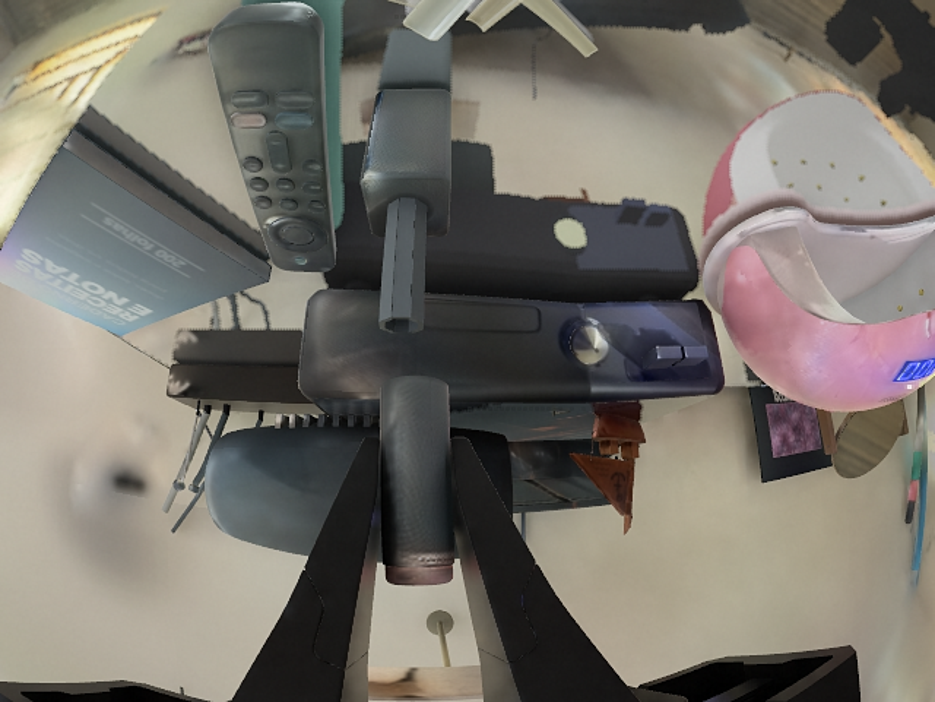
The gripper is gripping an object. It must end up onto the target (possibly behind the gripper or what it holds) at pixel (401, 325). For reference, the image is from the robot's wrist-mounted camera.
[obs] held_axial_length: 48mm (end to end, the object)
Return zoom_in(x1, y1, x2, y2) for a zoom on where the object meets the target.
zoom_in(280, 270, 620, 610)
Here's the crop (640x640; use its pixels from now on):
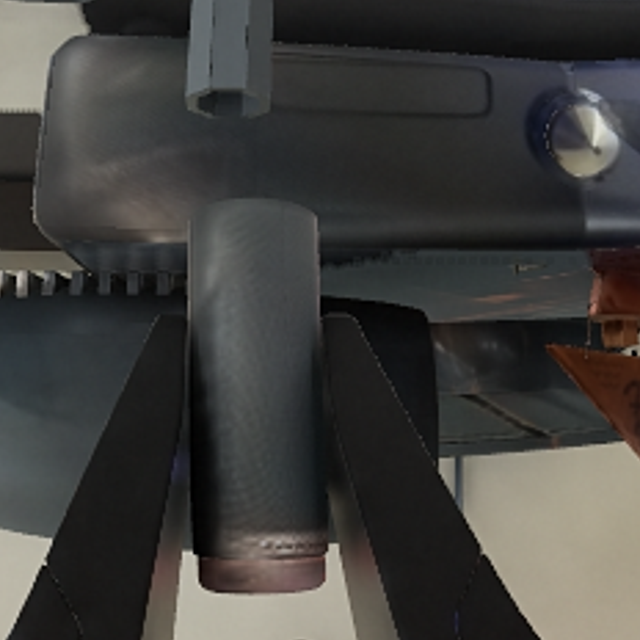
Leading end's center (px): x=253, y=223
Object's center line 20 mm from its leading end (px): x=255, y=371
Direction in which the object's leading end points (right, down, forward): [-0.06, -0.90, 0.44]
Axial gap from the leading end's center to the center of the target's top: 18.4 mm
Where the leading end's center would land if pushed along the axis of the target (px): x=255, y=95

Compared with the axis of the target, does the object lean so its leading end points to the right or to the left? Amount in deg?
1 degree left

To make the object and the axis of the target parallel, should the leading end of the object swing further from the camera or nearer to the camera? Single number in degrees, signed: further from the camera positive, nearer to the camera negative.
-8

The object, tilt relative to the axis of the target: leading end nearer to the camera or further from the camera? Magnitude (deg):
8 degrees further

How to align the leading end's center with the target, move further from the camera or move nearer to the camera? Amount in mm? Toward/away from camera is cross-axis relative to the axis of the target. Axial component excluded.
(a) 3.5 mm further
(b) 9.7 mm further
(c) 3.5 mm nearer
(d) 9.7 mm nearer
a
